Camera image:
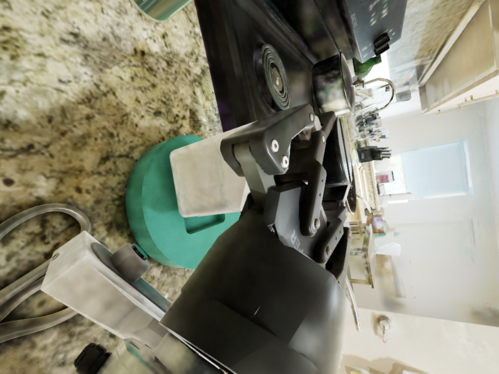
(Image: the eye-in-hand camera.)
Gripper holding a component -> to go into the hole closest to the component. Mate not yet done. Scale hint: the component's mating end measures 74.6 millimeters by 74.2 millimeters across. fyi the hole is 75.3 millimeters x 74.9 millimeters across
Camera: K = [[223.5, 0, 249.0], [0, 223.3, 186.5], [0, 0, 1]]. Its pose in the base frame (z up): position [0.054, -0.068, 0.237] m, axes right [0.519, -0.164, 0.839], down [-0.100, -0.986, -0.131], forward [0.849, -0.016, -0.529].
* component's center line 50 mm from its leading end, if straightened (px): [230, 176]
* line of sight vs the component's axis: 46°
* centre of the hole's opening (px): [203, 199]
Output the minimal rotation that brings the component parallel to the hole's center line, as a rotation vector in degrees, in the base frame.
[1, -1, 0]
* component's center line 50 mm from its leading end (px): [230, 175]
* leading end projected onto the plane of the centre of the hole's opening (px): [190, 184]
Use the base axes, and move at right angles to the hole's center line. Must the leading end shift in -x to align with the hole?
no
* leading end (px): [197, 182]
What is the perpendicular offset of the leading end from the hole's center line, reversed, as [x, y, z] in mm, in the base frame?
[19.0, -22.3, 0.0]
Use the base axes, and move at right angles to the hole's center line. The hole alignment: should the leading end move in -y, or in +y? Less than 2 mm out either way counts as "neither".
-y
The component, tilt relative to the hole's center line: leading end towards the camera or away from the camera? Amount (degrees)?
towards, 1°
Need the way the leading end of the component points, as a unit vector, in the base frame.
[-0.01, -0.02, -1.00]
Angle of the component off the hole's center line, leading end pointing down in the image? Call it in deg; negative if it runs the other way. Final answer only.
+1
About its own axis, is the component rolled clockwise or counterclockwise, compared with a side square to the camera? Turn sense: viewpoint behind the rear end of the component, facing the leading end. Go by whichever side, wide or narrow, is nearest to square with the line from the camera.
clockwise
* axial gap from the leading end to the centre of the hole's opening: 12.6 mm
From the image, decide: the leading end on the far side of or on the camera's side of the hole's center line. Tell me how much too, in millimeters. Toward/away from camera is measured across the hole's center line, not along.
camera's side, 19.0 mm
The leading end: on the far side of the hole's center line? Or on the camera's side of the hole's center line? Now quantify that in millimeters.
camera's side, 19.0 mm
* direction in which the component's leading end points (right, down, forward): [-0.84, 0.15, 0.52]
